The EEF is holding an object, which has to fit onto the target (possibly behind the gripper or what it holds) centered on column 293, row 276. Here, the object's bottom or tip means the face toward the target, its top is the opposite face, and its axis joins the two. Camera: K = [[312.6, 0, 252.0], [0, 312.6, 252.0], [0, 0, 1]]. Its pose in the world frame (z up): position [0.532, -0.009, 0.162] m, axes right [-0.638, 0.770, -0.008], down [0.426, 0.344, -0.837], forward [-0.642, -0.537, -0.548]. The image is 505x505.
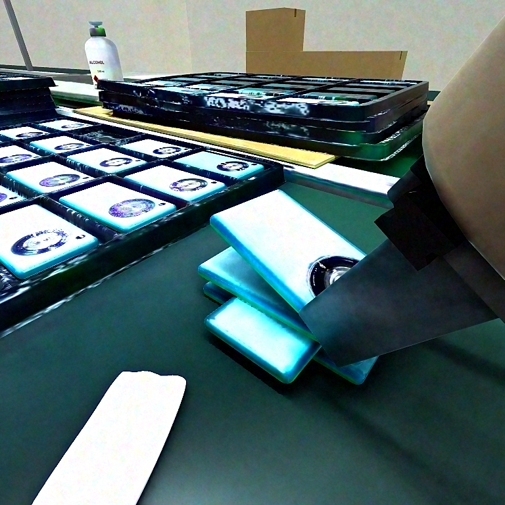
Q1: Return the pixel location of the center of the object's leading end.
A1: (306, 262)

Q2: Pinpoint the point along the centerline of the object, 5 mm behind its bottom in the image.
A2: (309, 255)

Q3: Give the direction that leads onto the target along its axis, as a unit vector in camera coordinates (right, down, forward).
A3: [0.01, 0.84, 0.55]

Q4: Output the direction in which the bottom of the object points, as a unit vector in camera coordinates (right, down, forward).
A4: [-0.13, 0.69, 0.71]

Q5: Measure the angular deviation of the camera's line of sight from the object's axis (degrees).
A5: 45.7°

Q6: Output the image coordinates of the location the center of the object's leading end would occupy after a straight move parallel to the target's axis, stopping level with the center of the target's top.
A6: (304, 282)

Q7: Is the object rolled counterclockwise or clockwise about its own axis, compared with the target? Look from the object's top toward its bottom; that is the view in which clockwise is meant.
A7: clockwise

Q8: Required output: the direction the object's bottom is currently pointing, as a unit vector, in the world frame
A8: [-0.08, -0.24, -0.97]

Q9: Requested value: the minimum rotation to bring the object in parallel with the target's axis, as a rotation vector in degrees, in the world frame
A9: [14, -5, 0]

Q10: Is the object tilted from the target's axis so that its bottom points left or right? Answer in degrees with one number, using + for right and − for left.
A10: -9.8

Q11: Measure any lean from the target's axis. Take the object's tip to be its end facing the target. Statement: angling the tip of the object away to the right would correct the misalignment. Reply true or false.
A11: true

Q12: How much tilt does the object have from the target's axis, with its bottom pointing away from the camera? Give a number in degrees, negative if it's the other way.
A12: 11.0

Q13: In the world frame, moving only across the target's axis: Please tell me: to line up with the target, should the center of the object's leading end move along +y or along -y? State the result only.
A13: -y

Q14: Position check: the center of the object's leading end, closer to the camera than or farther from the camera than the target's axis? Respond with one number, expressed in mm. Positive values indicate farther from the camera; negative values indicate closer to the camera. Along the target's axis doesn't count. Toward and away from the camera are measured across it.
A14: -4.2

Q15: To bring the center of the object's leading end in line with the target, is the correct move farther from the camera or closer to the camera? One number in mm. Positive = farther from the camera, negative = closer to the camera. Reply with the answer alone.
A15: 4.2
